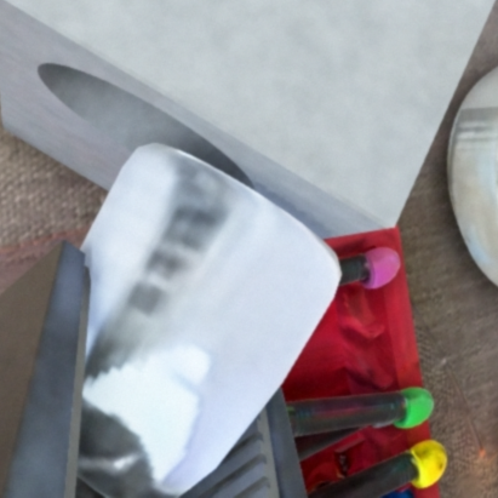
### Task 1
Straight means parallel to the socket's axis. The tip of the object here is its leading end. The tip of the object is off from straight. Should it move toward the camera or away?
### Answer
away
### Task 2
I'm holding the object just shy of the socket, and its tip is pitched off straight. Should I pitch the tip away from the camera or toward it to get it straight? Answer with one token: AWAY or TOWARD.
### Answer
AWAY
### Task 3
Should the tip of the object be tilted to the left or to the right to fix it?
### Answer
The tip should be tilted to the left.
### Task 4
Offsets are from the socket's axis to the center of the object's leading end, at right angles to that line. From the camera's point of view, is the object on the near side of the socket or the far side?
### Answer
The far side.
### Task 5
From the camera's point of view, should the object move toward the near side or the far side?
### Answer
Toward the near side.
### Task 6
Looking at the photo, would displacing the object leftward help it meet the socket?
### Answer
Yes
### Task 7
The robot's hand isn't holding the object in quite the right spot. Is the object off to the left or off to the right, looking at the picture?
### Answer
It's off to the right.
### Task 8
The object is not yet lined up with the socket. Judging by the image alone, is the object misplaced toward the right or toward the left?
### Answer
Toward the right
